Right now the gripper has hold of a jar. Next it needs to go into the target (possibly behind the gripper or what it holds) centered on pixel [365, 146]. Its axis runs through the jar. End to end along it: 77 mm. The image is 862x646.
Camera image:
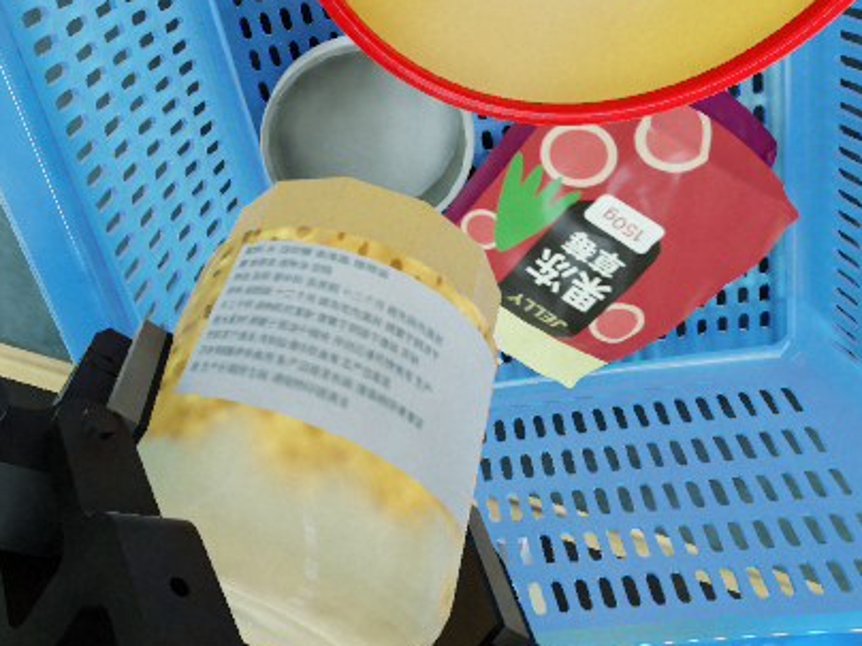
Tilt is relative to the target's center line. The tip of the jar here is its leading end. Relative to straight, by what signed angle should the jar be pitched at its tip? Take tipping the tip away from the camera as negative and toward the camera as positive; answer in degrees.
-23°

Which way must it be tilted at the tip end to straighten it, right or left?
left
